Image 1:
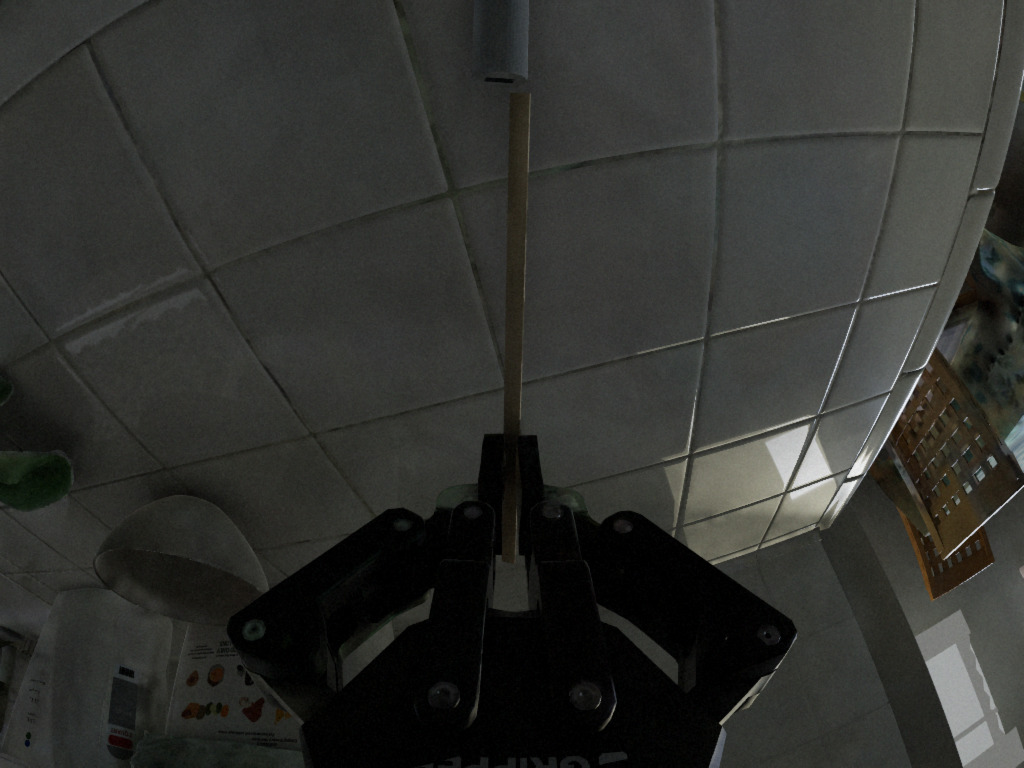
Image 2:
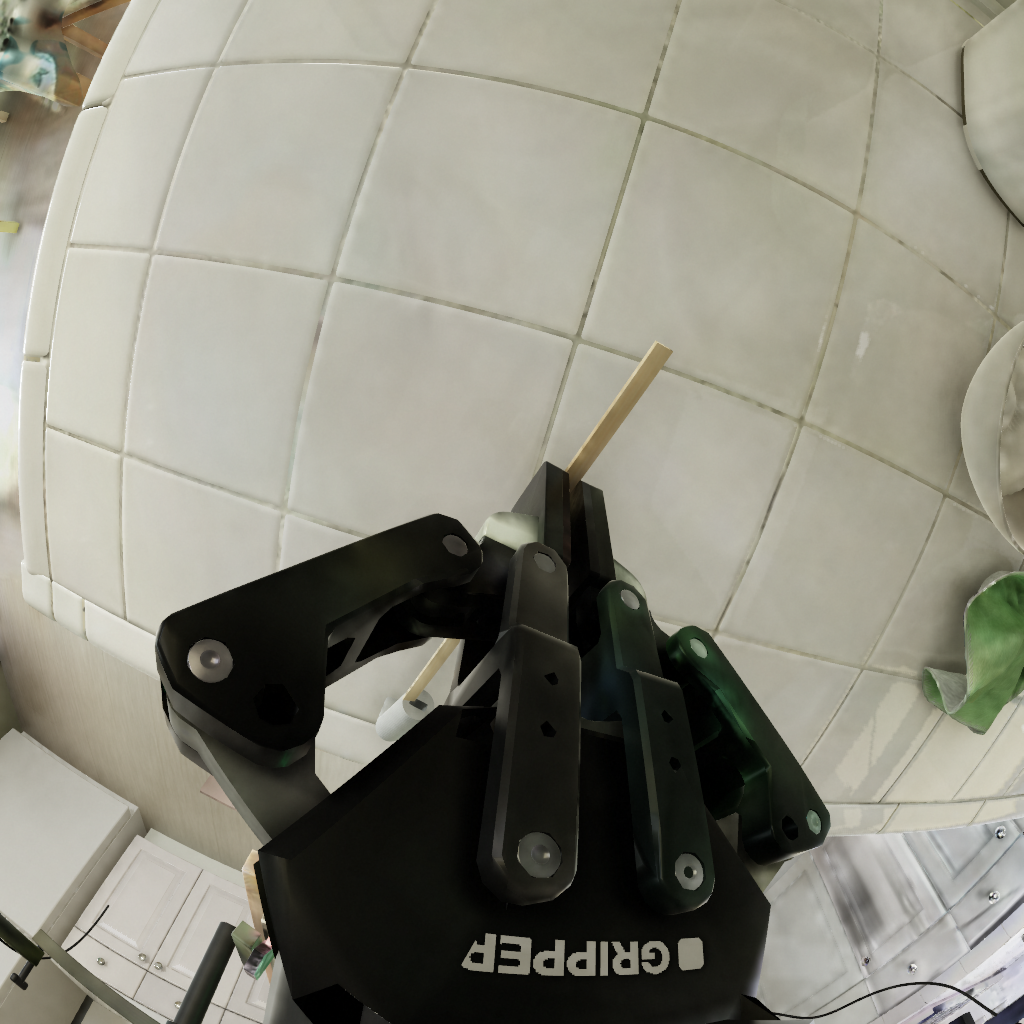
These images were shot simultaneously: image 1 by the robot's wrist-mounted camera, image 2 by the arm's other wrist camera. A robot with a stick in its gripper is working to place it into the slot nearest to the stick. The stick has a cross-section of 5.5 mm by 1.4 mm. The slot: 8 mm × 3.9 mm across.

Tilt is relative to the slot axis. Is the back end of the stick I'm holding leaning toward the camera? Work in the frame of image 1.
No.
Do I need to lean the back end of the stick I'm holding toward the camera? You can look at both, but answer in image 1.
Yes.
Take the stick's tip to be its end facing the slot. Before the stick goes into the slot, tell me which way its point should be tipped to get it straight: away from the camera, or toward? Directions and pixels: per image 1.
Away
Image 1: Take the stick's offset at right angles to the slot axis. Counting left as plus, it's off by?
-5.6 mm
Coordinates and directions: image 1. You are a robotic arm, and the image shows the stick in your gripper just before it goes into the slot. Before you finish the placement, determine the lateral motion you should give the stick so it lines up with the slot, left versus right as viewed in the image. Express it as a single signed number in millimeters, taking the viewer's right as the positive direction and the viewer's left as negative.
-5.6 mm
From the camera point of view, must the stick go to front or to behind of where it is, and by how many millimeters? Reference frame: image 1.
To behind, 0.8 mm
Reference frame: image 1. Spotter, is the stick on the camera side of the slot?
Yes
